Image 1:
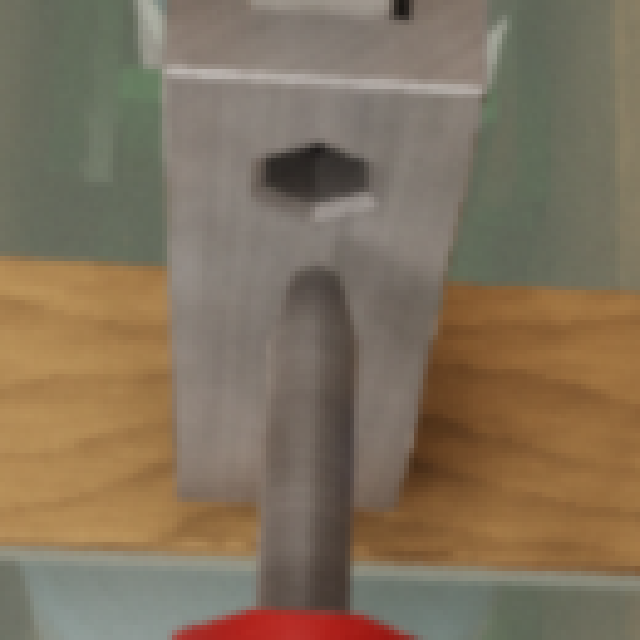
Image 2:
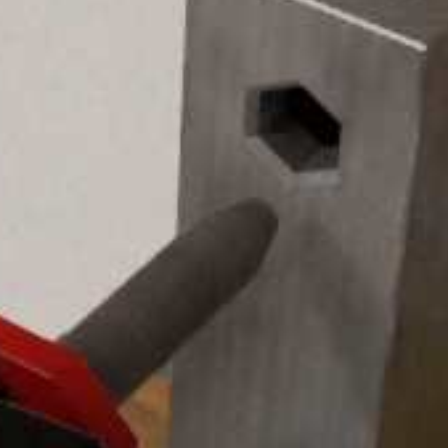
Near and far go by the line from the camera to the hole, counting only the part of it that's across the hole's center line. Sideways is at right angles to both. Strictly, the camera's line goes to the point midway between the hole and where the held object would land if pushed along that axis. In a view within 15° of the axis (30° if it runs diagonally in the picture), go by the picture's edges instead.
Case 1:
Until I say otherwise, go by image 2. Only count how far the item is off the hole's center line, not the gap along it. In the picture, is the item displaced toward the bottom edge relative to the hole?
Yes
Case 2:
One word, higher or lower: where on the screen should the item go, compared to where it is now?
higher
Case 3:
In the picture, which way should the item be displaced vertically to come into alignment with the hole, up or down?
Up
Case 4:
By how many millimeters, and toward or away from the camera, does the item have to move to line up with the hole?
4 mm toward the camera.
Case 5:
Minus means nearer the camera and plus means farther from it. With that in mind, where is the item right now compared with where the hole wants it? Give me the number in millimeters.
+4 mm
